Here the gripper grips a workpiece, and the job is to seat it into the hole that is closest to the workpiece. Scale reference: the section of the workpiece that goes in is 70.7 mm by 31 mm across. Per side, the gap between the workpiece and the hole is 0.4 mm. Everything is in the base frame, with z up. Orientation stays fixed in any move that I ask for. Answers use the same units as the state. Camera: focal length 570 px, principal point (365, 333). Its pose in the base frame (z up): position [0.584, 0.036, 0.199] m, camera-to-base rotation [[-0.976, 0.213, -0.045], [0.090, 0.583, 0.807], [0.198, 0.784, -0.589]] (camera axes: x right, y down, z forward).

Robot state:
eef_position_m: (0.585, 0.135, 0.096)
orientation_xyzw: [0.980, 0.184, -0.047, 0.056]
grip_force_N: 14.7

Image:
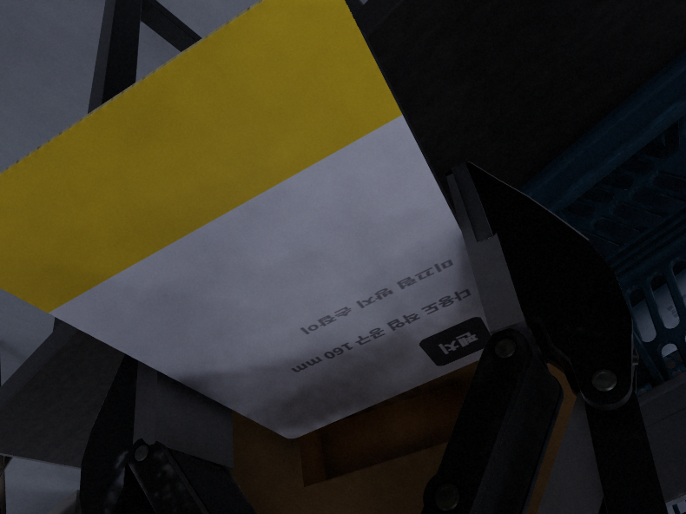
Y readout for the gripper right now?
0.135 m

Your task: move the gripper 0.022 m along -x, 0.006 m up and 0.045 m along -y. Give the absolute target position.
(0.563, 0.090, 0.102)
